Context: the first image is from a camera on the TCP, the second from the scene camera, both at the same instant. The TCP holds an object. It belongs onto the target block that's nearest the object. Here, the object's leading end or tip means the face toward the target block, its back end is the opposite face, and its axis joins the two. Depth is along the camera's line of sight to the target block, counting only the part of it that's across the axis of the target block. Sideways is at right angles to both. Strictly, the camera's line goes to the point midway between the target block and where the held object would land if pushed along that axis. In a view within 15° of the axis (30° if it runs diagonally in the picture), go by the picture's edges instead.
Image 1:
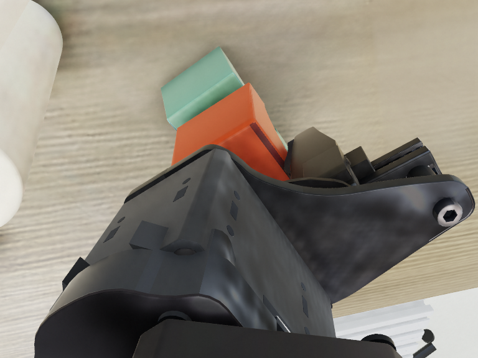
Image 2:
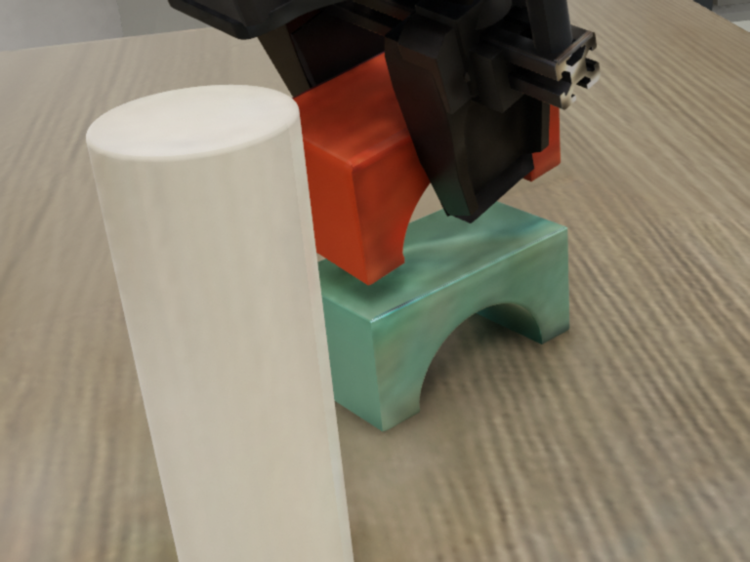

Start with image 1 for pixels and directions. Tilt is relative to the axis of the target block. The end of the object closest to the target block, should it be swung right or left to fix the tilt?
It should be swung left.
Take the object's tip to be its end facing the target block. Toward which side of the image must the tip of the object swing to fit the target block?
Left
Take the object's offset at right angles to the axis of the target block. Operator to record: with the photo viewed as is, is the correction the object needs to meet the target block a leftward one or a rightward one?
Leftward
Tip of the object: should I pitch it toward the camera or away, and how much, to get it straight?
Toward, 6.0°
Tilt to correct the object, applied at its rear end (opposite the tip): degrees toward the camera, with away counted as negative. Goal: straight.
-6.0°
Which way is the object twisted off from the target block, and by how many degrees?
Counterclockwise, 1.7°
